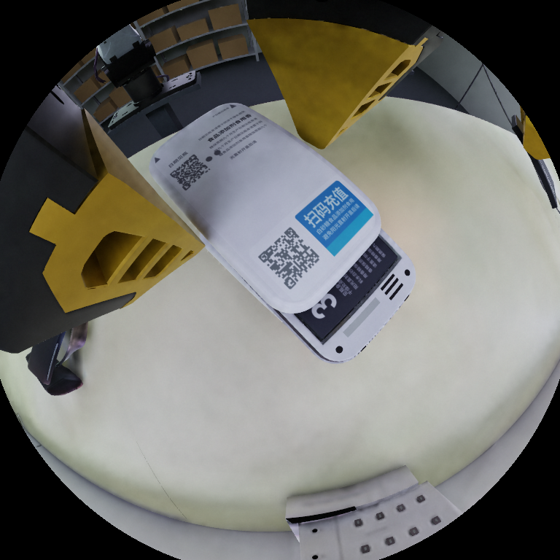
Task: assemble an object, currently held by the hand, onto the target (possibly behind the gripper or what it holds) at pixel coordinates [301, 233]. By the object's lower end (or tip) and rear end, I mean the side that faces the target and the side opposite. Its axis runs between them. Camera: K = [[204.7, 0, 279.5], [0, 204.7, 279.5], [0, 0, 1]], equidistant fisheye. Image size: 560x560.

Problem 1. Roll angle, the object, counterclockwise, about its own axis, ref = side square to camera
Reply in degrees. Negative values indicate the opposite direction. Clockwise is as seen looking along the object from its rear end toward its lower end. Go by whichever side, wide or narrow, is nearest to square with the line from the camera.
35

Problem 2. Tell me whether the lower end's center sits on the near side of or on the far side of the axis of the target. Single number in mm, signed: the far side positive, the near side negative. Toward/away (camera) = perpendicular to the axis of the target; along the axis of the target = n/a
23.2

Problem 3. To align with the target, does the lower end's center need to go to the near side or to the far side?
near side

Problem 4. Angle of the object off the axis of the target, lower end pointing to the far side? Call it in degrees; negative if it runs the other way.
6

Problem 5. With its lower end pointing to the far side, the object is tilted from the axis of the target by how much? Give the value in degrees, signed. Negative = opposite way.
6

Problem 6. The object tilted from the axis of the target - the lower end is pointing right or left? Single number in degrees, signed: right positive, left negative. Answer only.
-6

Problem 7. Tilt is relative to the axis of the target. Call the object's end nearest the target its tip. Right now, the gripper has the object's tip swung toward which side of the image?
Left

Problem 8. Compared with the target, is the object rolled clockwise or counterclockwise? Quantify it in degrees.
1° counterclockwise

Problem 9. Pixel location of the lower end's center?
(253, 181)

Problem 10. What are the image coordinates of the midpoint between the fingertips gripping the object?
(260, 184)

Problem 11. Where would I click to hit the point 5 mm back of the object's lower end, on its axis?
(252, 174)

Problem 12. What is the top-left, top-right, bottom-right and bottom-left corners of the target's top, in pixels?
(206, 218), (283, 156), (399, 256), (321, 341)

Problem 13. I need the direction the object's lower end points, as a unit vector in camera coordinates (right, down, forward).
[-0.04, 0.08, 1.00]

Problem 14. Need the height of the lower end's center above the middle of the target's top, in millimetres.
8.7

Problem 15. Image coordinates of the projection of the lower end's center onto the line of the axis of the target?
(302, 224)

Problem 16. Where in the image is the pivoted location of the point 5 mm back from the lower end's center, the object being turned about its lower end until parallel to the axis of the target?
(251, 174)

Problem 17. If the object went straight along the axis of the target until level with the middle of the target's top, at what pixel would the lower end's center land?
(257, 192)
